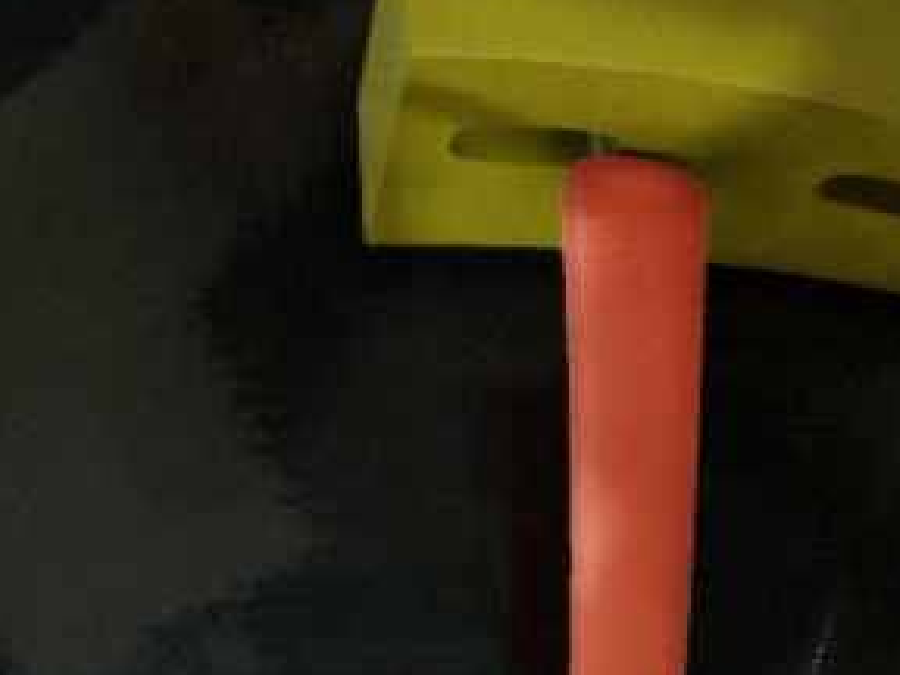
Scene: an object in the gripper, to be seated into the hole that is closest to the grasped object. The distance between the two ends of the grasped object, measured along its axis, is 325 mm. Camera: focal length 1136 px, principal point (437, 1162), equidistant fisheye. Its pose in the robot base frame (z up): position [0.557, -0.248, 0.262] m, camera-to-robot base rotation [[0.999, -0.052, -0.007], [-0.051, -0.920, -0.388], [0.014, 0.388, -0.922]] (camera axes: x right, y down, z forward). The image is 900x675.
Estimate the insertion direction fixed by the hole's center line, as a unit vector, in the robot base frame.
[0.00, 1.00, 0.00]
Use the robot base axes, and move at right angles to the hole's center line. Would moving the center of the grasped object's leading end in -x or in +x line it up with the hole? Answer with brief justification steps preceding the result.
Move right ≈ -13.5 mm, along [0.99, 0.00, 0.17]
Move away from the camera ≈ -0.1 mm, along [0.17, 0.00, -0.99]
x: -13.5 × 0.99 + -0.1 × 0.17 = -13.4 mm
Answer: -x
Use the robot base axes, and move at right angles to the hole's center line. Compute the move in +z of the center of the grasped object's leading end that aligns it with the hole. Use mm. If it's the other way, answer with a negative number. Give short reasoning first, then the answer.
Move right ≈ -13.5 mm, along [0.99, 0.00, 0.17]
Move away from the camera ≈ -0.1 mm, along [0.17, 0.00, -0.99]
z: -13.5 × 0.17 + -0.1 × -0.99 = -2.2 mm
Answer: -2.2
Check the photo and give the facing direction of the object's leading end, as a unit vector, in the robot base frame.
[0.07, 1.00, 0.02]
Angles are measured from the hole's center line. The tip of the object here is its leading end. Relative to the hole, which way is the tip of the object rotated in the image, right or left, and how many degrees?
Right, 4 degrees
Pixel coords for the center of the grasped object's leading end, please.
(635, 164)
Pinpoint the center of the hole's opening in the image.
(534, 146)
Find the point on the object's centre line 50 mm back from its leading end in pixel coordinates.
(632, 486)
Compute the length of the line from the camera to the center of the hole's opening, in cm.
17.8 cm
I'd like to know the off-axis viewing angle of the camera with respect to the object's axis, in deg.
63°
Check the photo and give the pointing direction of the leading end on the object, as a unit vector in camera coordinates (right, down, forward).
[0.02, -0.91, -0.40]
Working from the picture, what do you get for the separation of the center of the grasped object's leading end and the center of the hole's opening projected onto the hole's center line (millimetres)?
3.8 mm
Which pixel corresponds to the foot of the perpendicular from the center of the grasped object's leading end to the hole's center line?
(536, 167)
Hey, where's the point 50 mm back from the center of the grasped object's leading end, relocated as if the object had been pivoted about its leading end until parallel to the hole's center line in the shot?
(659, 486)
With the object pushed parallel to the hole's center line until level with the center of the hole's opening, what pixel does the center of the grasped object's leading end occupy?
(632, 143)
